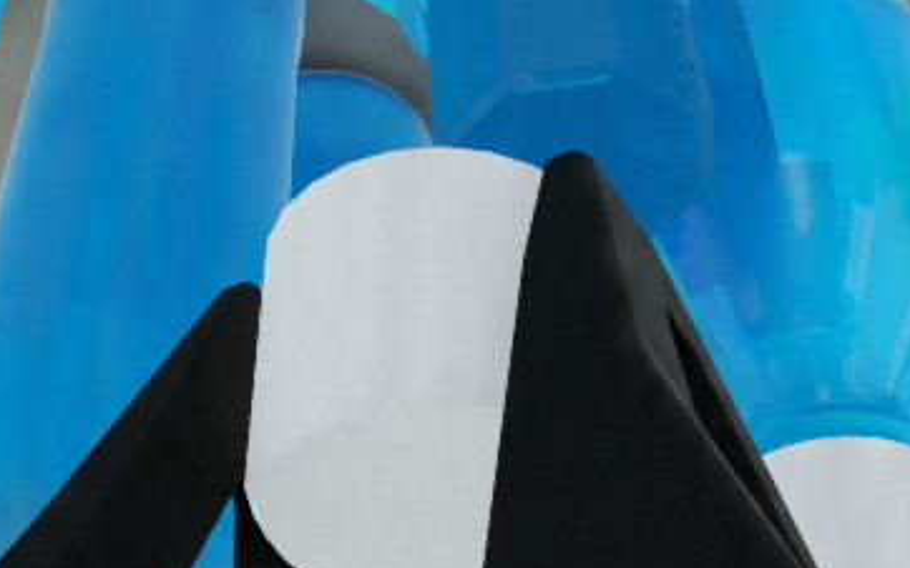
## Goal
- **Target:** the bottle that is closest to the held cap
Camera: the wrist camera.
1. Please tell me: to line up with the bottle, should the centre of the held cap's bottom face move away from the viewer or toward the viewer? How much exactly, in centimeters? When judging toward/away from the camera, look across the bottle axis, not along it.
0.73 cm toward
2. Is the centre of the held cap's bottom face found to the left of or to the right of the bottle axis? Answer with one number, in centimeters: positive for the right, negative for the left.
-1.32
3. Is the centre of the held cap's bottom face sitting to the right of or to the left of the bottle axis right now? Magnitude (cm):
1.32 cm left
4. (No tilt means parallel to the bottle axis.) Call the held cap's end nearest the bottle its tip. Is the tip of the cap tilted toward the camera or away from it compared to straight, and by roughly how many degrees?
Away from the camera, 1.7°
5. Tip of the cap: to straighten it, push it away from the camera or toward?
Toward
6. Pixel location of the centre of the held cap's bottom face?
(436, 270)
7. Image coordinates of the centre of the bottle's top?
(576, 165)
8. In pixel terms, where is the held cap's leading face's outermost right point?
(610, 258)
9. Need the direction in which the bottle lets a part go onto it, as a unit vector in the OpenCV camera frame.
[0.03, -0.64, 0.77]
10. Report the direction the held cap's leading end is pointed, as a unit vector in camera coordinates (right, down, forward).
[0.04, -0.62, 0.79]
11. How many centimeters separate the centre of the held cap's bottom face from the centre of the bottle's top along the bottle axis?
0.44 cm
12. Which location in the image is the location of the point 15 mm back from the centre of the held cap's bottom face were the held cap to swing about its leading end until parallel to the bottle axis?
(443, 417)
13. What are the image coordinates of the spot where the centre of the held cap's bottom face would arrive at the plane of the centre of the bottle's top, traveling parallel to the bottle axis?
(434, 232)
